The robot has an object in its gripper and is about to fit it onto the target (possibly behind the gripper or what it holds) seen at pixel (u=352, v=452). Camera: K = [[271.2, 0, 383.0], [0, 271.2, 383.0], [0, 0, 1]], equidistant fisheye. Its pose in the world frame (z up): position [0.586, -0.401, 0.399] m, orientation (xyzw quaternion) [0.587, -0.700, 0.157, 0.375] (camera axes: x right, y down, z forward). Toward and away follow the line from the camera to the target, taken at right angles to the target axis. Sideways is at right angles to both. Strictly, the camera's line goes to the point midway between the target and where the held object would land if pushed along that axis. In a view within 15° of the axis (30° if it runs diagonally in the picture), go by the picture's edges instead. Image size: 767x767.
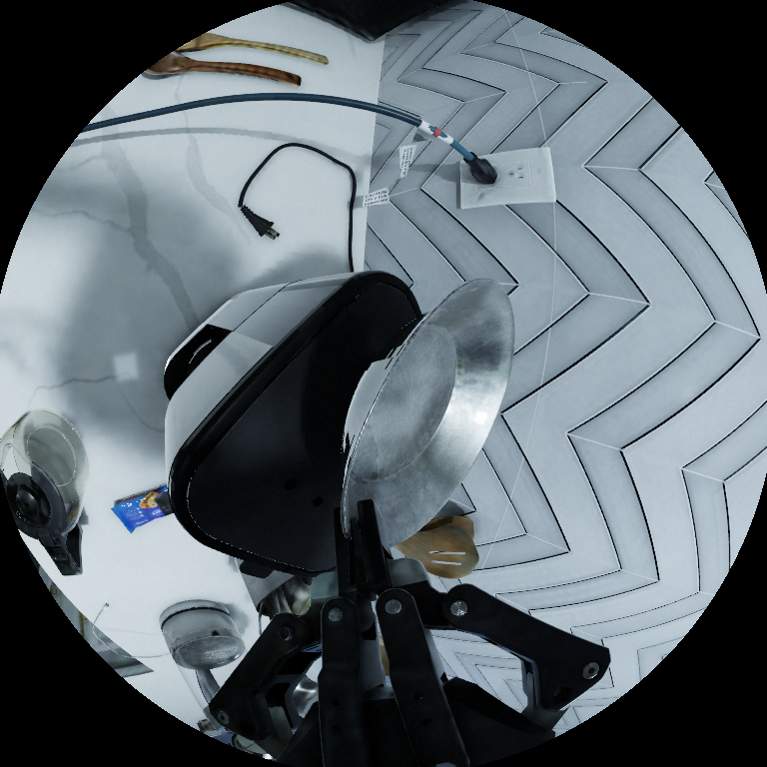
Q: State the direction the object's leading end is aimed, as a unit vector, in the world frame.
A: [0.14, 0.06, -0.99]

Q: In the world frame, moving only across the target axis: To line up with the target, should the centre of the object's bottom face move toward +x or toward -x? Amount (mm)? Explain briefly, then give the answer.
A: Move toward the bottom of the picture ≈ 33.7 mm, along [-0.77, 0.64, 0.00]
Move away from the viewer ≈ -5.3 mm, along [-0.64, -0.77, 0.00]
x: 33.7 × -0.77 + -5.3 × -0.64 = -22.6 mm
=> -x, 22.6 mm

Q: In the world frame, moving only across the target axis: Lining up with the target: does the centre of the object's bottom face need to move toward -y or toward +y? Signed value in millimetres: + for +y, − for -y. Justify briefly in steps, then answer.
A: Move toward the bottom of the picture ≈ 33.7 mm, along [-0.77, 0.64, 0.00]
Move away from the viewer ≈ -5.3 mm, along [-0.64, -0.77, 0.00]
y: 33.7 × 0.64 + -5.3 × -0.77 = 25.6 mm
=> 25.6

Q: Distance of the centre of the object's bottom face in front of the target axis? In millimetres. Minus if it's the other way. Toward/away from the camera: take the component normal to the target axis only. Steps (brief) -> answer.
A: Leading end at (408, 405), target at (352, 452)
Gap along the axis ≈ 15.8 mm
Pushed straight on, it lands at (385, 397)
Its miss has a component of 6.7 px away from the viewer
Scale that way ≈ 1.26 px/mm
Offset = 6.7 / 1.26 = 5.3 mm
=> -5.3

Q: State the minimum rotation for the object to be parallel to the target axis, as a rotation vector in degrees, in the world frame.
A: [-3, 8, 0]

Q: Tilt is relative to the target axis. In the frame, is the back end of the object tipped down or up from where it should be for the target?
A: down

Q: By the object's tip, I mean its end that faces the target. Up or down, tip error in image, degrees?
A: Up 4°

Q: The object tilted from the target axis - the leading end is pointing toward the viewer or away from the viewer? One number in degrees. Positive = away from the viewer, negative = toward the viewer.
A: -8
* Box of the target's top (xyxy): [148, 254, 454, 580]
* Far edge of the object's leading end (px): (434, 425)
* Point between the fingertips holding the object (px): (359, 513)
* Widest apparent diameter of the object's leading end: 175 px
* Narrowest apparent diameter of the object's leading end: 90 px
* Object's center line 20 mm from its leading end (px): (441, 421)
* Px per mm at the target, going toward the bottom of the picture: 1.9
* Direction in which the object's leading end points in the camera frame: [-0.75, -0.33, 0.58]
